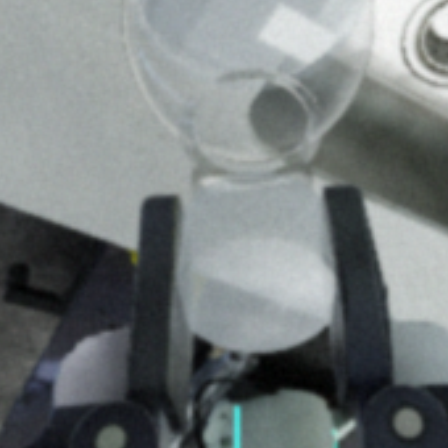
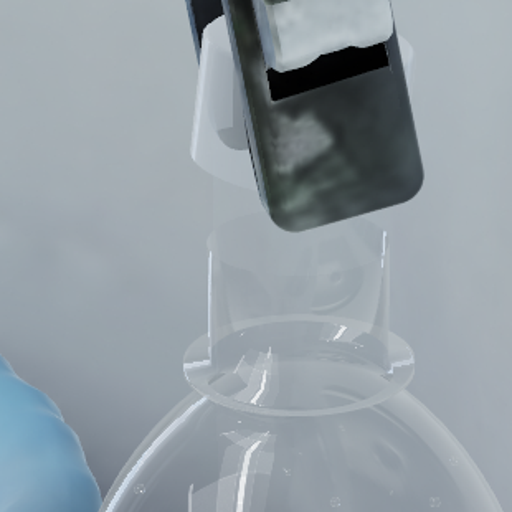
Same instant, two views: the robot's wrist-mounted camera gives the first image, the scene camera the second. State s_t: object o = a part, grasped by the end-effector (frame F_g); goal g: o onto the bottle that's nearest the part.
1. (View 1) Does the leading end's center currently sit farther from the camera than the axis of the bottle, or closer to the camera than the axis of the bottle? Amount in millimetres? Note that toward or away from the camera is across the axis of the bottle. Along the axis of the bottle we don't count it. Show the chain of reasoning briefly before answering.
View 1: leading end at (256, 231), bottle at (251, 133)
View 2: leading end at (296, 161), bottle at (298, 355)
Let g be the gap along the axis, d the offset away from view 1's camera, and s the offset to the right in view 1
s ≈ 0.5 mm
In view 1 it looks 19.3 mm out along the axis: 0.64 g + 0.77 d = 19.3
In view 2 it looks 27.1 mm out along the axis: 0.92 g - 0.08 d - 0.39 s = 27.1
Solving: g = 29.7 mm, d = 0.4 mm
=> 0.4 mm farther
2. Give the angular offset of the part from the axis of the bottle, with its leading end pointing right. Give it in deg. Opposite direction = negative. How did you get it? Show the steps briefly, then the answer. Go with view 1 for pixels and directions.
Leading end at (256, 231)
10 mm back along its center line: (257, 267)
If it were straight, that would be at (257, 272)
The difference has a component of 0.3 px right
At about 5.41 px/mm, that's 0.3 / 5.41 = 0.1 mm
Its tail end leans asin(0.1 / 10) = 1° that way, so its leading end points left
=> -1
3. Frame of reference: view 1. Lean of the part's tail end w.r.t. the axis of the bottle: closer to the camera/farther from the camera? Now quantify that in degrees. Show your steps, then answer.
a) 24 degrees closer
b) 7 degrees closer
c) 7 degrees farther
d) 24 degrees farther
Leading end at (256, 231)
10 mm back along its center line: (257, 267)
If it were straight, that would be at (257, 272)
The difference has a component of 4.1 px closer to the camera
At about 3.45 px/mm, that's 4.1 / 3.45 = 1.2 mm
Its tail end leans asin(1.2 / 10) = 7° that way, so its leading end points farther from the camera
=> b
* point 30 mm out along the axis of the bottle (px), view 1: (253, 231)
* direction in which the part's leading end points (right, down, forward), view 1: [-0.03, -0.54, 0.84]
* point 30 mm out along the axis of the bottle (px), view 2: (297, 158)
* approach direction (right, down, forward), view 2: [0.01, 0.91, 0.41]
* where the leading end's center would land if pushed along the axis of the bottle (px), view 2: (297, 357)
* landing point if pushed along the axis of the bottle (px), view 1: (253, 134)
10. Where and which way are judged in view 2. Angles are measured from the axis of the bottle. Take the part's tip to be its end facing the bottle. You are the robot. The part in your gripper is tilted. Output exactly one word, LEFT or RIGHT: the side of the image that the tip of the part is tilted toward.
LEFT
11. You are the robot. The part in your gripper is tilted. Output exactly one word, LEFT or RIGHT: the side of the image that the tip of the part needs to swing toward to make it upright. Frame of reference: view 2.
RIGHT
